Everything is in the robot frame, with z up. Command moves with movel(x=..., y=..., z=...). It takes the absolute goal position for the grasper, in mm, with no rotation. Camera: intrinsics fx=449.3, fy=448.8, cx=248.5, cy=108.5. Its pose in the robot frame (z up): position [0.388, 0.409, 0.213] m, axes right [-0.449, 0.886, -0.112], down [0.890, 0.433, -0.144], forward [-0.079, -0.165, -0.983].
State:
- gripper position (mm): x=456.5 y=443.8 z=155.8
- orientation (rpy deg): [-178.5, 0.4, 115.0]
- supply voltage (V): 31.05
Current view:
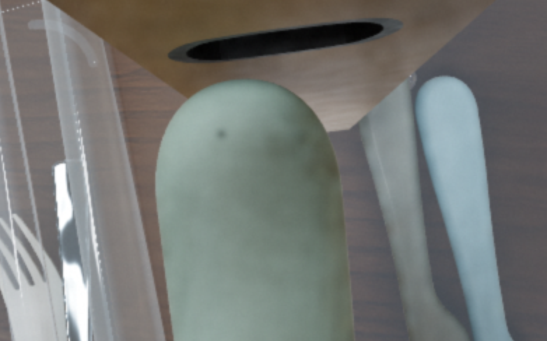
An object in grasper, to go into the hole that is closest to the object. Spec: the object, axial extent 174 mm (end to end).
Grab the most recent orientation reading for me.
[-178.5, 0.4, 115.0]

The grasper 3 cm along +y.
movel(x=456.5, y=473.8, z=155.8)
